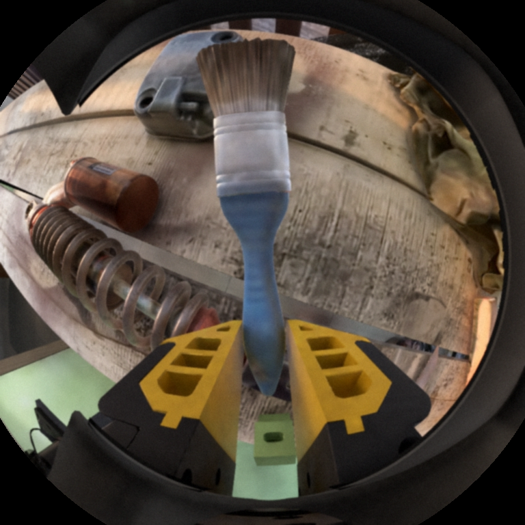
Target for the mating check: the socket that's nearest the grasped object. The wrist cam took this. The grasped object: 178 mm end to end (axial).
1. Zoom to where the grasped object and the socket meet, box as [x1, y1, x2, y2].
[200, 340, 350, 490]
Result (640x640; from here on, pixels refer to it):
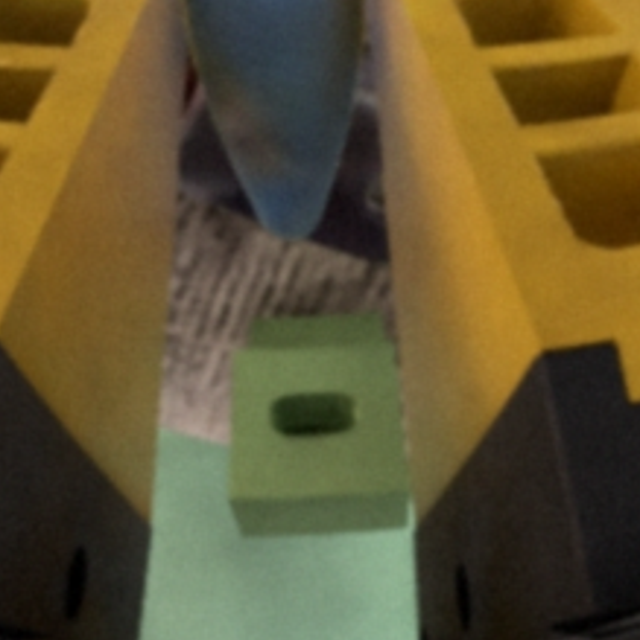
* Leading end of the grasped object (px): (291, 233)
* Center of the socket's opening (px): (313, 413)
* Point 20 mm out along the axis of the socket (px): (307, 358)
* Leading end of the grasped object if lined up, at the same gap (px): (298, 280)
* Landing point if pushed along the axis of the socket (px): (307, 374)
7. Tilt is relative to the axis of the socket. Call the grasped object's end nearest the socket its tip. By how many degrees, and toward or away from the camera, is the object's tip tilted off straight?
3 degrees, toward the camera.
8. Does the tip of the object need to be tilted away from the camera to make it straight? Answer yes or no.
yes
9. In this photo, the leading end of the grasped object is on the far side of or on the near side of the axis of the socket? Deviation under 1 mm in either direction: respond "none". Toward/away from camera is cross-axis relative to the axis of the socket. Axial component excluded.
Far side
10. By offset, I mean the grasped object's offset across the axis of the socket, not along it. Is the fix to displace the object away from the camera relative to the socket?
No
